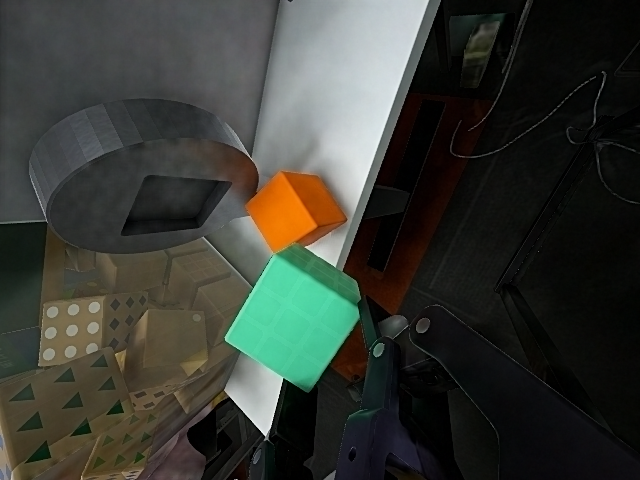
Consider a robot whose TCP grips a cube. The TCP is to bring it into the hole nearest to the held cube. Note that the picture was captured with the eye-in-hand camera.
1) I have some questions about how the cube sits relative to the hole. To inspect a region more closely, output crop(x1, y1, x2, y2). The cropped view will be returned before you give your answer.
crop(40, 20, 430, 410)
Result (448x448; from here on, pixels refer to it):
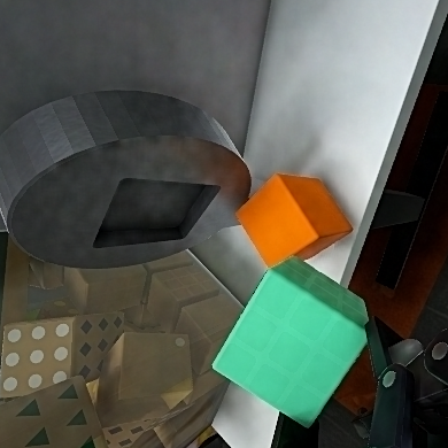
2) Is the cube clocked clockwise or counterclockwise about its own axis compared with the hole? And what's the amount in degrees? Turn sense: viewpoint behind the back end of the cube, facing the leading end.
Clockwise, 20 degrees
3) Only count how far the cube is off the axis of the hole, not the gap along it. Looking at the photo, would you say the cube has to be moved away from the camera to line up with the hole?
Yes
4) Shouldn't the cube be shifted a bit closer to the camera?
No
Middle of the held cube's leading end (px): (257, 302)
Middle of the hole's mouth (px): (160, 215)
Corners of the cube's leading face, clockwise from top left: (268, 266), (292, 254), (249, 325), (209, 367)
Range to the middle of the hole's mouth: 19.9 cm
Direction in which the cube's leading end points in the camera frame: [-0.85, -0.53, 0.03]
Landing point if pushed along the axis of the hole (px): (194, 189)
